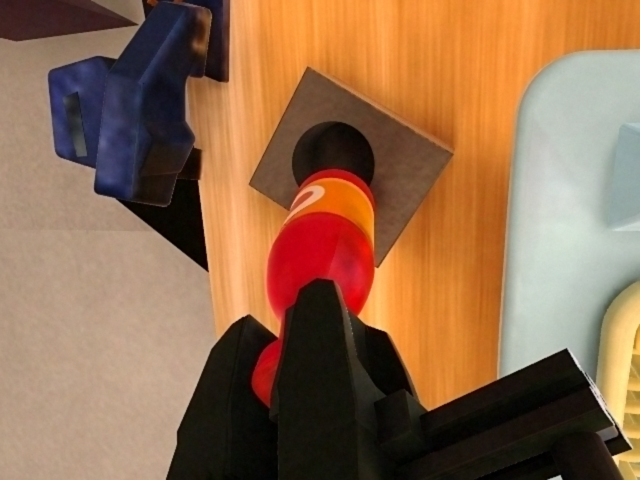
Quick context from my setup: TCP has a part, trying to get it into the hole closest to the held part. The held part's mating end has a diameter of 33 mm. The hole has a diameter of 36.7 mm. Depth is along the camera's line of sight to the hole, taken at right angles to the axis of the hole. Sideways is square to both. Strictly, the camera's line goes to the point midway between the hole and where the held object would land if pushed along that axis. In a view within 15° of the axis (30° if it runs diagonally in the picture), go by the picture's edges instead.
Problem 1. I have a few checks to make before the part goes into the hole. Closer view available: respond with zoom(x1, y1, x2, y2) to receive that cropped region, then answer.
zoom(160, 90, 420, 350)
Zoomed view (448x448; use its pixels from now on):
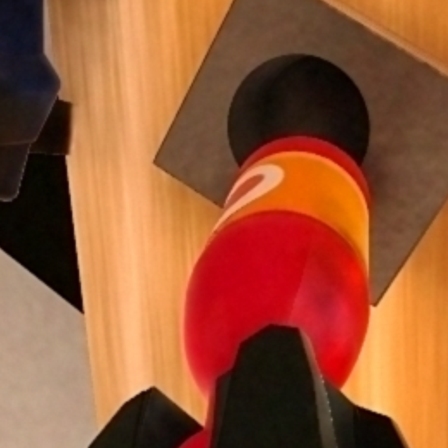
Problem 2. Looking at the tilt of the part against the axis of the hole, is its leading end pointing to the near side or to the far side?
far side
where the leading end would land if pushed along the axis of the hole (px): (311, 193)
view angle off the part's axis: 21°
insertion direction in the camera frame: [0.28, -0.24, 0.93]
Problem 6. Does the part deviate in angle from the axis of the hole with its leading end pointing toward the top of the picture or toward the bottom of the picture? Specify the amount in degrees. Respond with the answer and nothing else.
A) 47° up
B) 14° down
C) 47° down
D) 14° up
D
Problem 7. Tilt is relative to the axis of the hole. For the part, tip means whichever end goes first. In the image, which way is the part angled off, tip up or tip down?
Tip up
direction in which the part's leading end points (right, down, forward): [0.11, -0.42, 0.90]
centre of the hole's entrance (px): (296, 129)
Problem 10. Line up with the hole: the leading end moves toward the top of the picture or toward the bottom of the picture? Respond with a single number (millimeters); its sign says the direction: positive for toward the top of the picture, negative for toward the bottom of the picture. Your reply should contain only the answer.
+16.0
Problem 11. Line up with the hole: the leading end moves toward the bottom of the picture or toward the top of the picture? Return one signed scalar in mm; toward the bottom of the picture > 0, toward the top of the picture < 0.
-16.0
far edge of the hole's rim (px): (235, 162)
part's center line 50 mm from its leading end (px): (279, 297)
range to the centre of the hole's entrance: 20.2 cm
